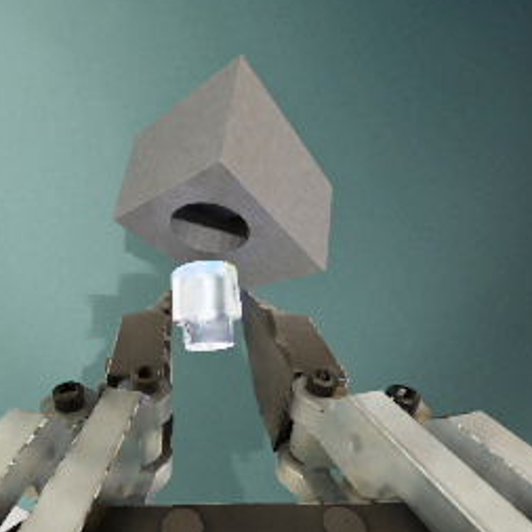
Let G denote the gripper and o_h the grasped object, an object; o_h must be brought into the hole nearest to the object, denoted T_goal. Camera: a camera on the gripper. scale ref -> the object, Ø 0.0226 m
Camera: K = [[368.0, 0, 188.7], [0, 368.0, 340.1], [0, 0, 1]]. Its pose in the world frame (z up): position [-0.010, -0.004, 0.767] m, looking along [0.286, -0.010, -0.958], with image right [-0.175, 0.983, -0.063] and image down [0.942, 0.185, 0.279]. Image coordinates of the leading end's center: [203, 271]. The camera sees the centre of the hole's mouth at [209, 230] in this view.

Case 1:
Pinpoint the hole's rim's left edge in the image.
[169, 222]

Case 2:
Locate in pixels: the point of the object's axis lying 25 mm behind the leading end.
[209, 343]

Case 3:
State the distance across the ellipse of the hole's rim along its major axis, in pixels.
81 px

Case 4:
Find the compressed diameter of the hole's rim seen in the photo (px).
48 px

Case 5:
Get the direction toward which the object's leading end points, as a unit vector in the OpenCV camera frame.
[-0.07, -0.98, 0.19]

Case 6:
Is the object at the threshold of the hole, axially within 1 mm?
No

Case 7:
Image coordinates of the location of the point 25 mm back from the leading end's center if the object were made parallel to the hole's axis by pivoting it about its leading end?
[190, 339]

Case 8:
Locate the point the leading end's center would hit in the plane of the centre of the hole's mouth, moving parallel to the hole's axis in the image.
[210, 235]

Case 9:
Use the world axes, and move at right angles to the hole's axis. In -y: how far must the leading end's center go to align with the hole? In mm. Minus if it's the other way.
0.7

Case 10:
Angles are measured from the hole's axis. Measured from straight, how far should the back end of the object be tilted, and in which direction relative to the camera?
6.3°, toward the camera

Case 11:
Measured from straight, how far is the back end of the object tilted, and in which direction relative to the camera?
6.3°, away from the camera

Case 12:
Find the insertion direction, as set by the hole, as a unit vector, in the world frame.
[-0.83, 0.00, -0.56]

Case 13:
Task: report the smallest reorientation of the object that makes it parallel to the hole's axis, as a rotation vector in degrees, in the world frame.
[8, -6, -12]

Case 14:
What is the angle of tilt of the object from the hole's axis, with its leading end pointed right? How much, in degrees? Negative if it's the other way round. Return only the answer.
-14.7

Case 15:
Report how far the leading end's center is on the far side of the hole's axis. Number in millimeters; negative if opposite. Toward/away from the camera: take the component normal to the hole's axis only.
3.1

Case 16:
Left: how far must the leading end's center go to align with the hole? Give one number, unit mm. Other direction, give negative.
0.7

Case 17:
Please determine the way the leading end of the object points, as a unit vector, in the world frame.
[-0.86, -0.25, -0.45]
